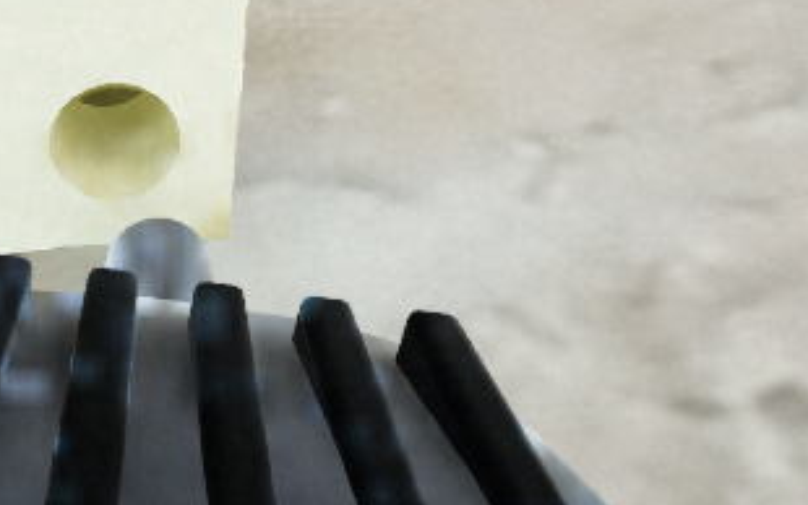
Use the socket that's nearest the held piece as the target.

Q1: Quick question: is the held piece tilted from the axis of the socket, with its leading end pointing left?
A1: No

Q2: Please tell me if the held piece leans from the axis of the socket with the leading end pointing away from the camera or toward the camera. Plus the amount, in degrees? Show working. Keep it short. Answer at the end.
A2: If it were straight, the held piece would be seen about 37° from end-on
It's seen about 22° from end-on
Its tail end leans 37 - 22 = 15° toward the camera, so its leading end points away from the camera
Answer: Away, 15°

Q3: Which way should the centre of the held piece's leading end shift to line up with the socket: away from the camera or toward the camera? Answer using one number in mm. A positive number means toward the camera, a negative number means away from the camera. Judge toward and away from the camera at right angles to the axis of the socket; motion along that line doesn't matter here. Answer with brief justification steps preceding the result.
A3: Leading end at [158, 263], socket at [114, 144]
Gap along the axis ≈ 10.2 mm
Pushed straight in, it lands at [151, 214]
Its miss has a component of 74.5 px away from the camera
Scale that way ≈ 7.22 px/mm
Offset = 74.5 / 7.22 = 10.3 mm
Answer: 10.3

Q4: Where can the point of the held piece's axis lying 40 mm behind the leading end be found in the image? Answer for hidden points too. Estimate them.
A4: [151, 459]

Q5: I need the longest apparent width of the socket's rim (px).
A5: 132 px

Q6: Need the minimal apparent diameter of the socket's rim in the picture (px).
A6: 116 px

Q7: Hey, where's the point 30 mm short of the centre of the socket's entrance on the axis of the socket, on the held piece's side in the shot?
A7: [132, 305]
